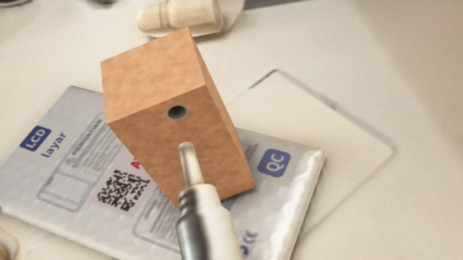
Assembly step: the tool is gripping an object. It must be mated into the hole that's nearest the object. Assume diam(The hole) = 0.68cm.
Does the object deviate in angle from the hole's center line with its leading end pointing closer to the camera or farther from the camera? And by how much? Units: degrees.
11 degrees closer
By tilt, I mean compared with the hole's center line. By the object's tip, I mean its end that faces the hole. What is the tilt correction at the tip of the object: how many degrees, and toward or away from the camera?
11° away from the camera
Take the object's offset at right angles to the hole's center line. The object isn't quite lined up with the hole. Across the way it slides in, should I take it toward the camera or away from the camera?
away
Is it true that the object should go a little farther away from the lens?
Yes
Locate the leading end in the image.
(185, 145)
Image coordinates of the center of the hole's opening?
(177, 112)
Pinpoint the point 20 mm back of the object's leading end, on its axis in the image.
(198, 201)
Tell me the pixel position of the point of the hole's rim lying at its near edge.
(175, 106)
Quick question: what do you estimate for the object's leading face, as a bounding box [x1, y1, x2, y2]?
[178, 141, 193, 149]
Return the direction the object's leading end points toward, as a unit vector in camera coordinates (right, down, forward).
[-0.25, -0.84, 0.49]
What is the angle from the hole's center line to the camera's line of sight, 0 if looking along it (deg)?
46
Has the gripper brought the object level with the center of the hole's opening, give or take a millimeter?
no
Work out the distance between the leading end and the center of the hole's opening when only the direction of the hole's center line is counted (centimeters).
2.0
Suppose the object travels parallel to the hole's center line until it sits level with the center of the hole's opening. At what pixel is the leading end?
(175, 103)
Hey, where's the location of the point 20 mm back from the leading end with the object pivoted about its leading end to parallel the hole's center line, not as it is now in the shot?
(197, 196)
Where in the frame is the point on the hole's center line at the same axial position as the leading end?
(186, 154)
